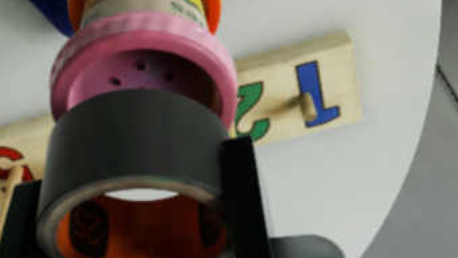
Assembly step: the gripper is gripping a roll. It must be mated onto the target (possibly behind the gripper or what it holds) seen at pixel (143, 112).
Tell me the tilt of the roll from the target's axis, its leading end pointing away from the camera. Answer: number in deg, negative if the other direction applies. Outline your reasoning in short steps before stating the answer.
If it were straight, the roll would be seen about 47° from end-on
It's seen about 48° from end-on
Its back end leans 48 - 47 = 1° further from the camera, so its leading end points nearer to the camera
=> -1

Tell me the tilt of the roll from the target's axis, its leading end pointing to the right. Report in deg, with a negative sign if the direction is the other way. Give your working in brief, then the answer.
Leading end at (141, 155)
20 mm back along its center line: (141, 220)
If it were straight, that would be at (140, 219)
The difference has a component of 1.5 px to the right
At about 4.39 px/mm, that's 1.5 / 4.39 = 0.3 mm
Its back end leans asin(0.3 / 20) = 1° that way, so its leading end points to the left
=> -1

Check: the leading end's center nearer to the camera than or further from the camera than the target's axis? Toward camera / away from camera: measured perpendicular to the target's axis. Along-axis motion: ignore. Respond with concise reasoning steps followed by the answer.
Leading end at (141, 155), target at (143, 112)
Gap along the axis ≈ 12.0 mm
Pushed straight on, it lands at (142, 122)
Its miss has a component of 10.0 px further from the camera
Scale that way ≈ 2.74 px/mm
Offset = 10.0 / 2.74 = 3.6 mm
=> Further
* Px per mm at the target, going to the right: 3.8
